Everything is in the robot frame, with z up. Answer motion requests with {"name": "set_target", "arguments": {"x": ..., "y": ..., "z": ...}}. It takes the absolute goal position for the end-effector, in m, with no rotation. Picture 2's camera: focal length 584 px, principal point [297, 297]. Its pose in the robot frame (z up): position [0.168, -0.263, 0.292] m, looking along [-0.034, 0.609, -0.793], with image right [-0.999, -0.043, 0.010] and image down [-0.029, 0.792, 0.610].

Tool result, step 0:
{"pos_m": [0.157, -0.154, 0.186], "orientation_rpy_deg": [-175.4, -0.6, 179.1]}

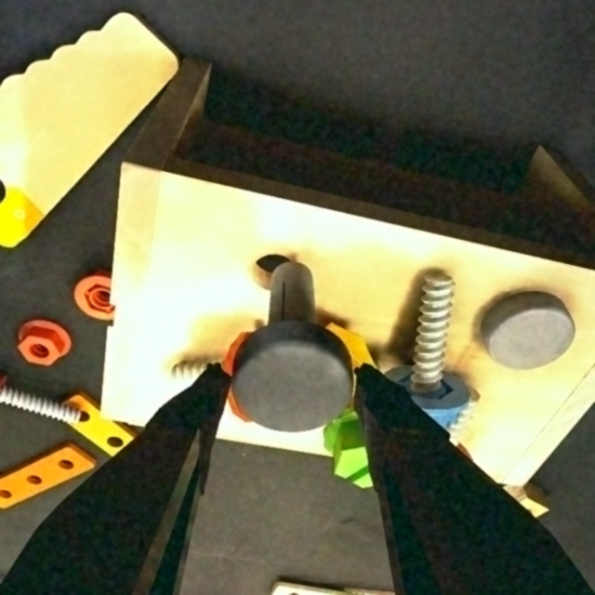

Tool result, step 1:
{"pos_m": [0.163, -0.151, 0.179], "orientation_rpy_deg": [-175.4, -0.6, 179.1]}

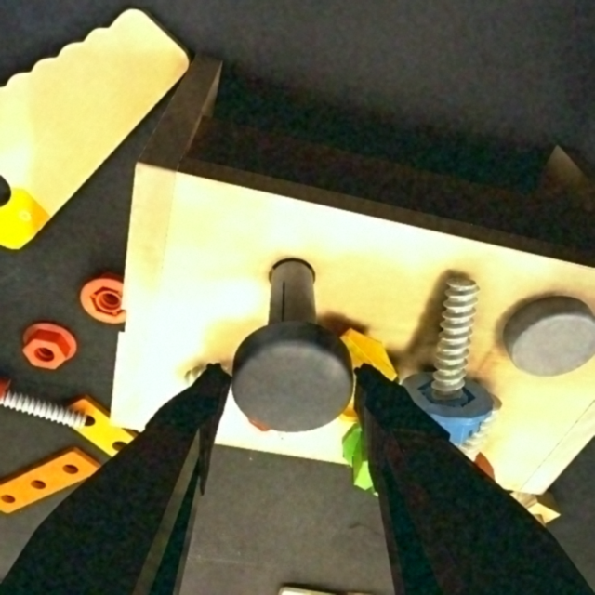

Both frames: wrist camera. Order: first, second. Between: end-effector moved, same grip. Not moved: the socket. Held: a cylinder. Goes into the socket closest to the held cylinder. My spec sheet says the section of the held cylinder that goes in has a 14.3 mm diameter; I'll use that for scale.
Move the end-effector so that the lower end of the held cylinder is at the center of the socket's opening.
{"name": "set_target", "arguments": {"x": 0.163, "y": -0.149, "z": 0.176}}
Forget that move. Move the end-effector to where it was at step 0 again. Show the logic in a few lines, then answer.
Now at [0.163, -0.151, 0.179]
Move by [-0.006, -0.003, 0.007]
x: 0.163 - 0.006 = 0.157
y: -0.151 - 0.003 = -0.154
z: 0.179 + 0.007 = 0.186
Final answer: {"name": "set_target", "arguments": {"x": 0.157, "y": -0.154, "z": 0.186}}
